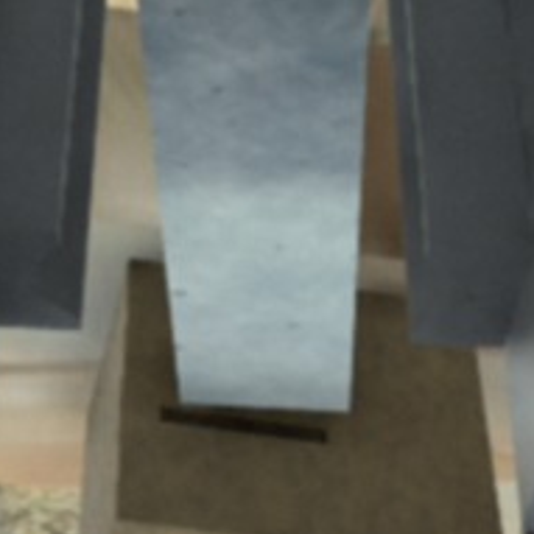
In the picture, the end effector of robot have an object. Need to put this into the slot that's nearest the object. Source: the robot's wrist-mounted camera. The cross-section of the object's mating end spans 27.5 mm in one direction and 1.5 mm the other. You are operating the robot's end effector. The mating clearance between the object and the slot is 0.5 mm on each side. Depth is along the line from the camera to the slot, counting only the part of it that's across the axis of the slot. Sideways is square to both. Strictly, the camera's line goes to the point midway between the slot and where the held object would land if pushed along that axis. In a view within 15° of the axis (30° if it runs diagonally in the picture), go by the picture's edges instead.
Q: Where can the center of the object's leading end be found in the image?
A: [264, 402]

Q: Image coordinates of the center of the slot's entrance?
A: [243, 425]

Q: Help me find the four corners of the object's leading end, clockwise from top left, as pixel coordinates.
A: [181, 393], [348, 401], [349, 411], [180, 402]

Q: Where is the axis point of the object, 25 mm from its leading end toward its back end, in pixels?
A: [262, 332]

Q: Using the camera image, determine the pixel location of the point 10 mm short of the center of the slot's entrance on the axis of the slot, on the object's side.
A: [255, 394]

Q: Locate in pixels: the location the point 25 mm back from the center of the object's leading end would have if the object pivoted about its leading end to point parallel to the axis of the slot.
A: [296, 319]

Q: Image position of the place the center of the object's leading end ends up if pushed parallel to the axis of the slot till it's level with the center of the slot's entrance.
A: [254, 428]

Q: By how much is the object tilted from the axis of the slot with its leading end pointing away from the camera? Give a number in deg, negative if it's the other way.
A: 10

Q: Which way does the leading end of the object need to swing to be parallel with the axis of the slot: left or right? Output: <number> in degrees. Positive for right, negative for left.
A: -9

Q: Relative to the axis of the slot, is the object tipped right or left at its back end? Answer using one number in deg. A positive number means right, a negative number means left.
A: -9

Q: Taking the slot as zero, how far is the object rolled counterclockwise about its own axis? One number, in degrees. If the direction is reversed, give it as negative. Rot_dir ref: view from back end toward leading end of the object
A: -1
